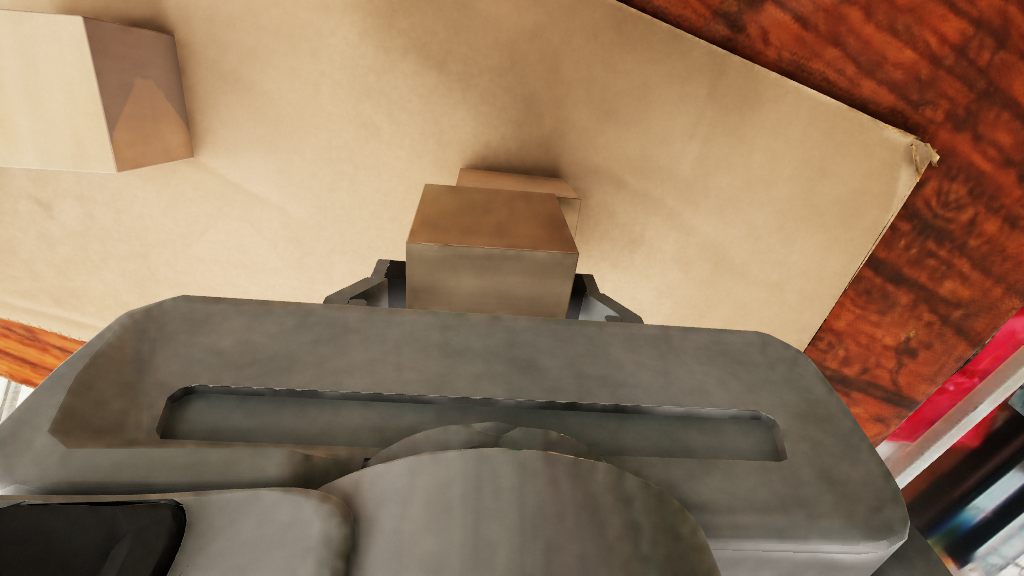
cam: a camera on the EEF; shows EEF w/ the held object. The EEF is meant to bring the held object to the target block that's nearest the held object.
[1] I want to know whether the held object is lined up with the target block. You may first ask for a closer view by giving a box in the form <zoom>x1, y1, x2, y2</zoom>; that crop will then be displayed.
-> <zoom>290, 80, 590, 380</zoom>
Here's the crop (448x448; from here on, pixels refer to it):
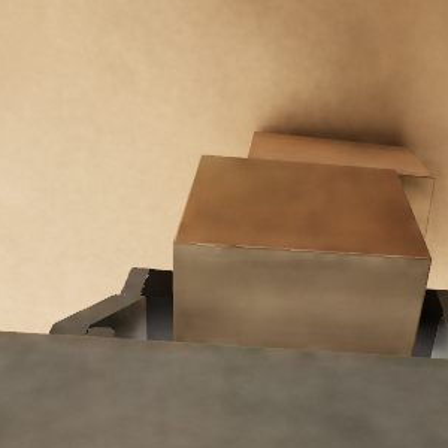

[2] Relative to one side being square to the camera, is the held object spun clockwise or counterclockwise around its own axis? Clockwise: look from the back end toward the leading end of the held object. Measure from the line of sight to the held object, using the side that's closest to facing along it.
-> clockwise

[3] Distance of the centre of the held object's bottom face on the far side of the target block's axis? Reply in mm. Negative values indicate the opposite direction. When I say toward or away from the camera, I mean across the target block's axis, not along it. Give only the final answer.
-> -5.5

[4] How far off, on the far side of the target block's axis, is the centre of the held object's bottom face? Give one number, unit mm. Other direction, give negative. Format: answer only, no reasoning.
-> -5.5

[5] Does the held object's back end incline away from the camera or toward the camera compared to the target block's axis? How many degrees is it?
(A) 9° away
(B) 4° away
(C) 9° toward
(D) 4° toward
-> A
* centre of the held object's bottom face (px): [291, 250]
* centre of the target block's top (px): [331, 256]
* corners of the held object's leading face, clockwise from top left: [200, 152], [396, 169], [369, 334], [197, 323]
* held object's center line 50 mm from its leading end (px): [294, 336]
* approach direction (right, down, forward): [-0.06, -0.37, 0.93]
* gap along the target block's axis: 5.5 mm
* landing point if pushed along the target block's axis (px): [291, 245]
